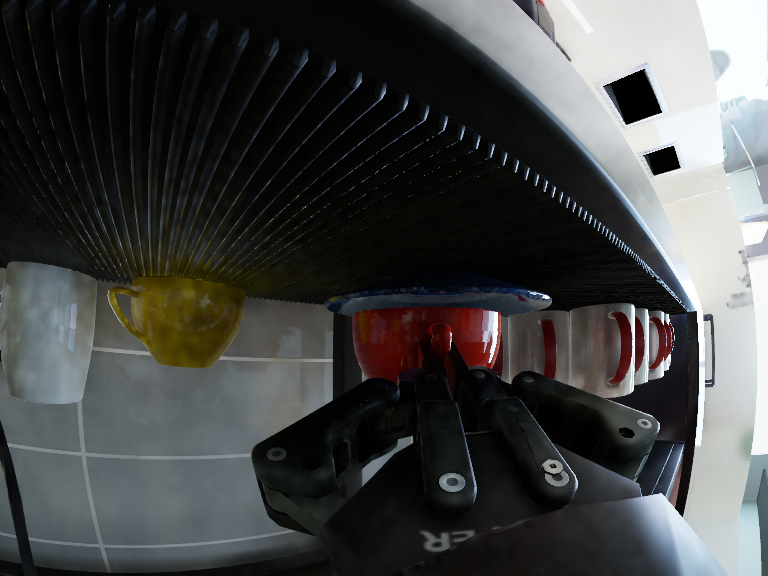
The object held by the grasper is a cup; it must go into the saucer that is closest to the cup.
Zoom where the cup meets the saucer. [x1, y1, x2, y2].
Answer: [240, 100, 710, 570]
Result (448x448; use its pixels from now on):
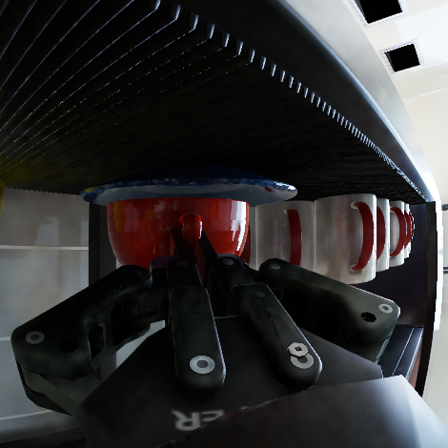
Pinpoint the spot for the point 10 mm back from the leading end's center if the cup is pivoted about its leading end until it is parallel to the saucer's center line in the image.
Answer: (178, 219)
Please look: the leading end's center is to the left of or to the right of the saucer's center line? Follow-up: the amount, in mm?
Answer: Left, 5.5 mm
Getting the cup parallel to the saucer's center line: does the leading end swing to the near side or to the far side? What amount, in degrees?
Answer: 0°
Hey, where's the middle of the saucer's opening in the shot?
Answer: (186, 199)
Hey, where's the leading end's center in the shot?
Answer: (178, 204)
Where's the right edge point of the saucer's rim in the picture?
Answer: (282, 196)
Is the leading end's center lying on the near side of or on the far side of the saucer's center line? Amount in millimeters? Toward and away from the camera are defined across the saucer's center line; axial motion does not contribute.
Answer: Hard to tell from this view: somewhere between 10.0 mm to the near side and 15.0 mm to the far side. A closer look or another angle would help.
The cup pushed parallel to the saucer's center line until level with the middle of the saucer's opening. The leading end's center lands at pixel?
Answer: (178, 199)
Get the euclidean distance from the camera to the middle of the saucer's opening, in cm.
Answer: 22.3 cm
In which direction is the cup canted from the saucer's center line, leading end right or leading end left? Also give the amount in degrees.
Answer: Right, 1°
